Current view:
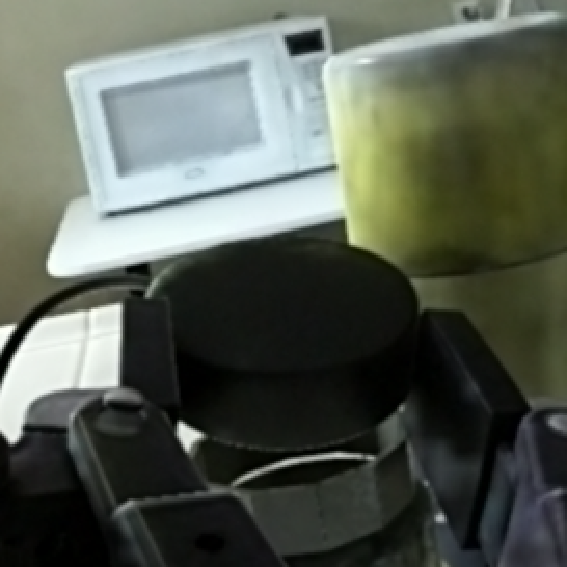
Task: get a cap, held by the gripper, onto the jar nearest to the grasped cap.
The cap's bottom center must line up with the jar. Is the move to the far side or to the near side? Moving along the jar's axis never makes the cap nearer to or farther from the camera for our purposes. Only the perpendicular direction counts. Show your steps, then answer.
Bottom at [282, 370], jar at [295, 440]
Gap along the axis ≈ 12.1 mm
Pushed straight on, it lands at [294, 435]
Its miss has a component of 5.4 px to the far side
Scale that way ≈ 2.3 px/mm
Offset = 5.4 / 2.3 = 2.3 mm
Final answer: near side
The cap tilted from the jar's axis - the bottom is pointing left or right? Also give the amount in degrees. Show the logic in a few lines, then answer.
Bottom at [282, 370]
10 mm back along its center line: [281, 319]
If it were straight, that would be at [271, 313]
The difference has a component of 8.9 px right
At about 6.15 px/mm, that's 8.9 / 6.15 = 1.4 mm
Its top leans asin(1.4 / 10) = 8° that way, so its bottom points left
Final answer: 8 degrees left
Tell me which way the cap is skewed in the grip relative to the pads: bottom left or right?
right
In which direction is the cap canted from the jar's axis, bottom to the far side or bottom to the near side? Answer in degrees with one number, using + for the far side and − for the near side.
+16
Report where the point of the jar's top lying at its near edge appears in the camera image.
[304, 489]
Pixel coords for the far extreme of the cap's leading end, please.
[273, 301]
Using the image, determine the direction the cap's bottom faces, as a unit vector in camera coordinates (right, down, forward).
[0.08, 0.92, 0.39]
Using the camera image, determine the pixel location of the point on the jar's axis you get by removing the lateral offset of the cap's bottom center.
[283, 374]
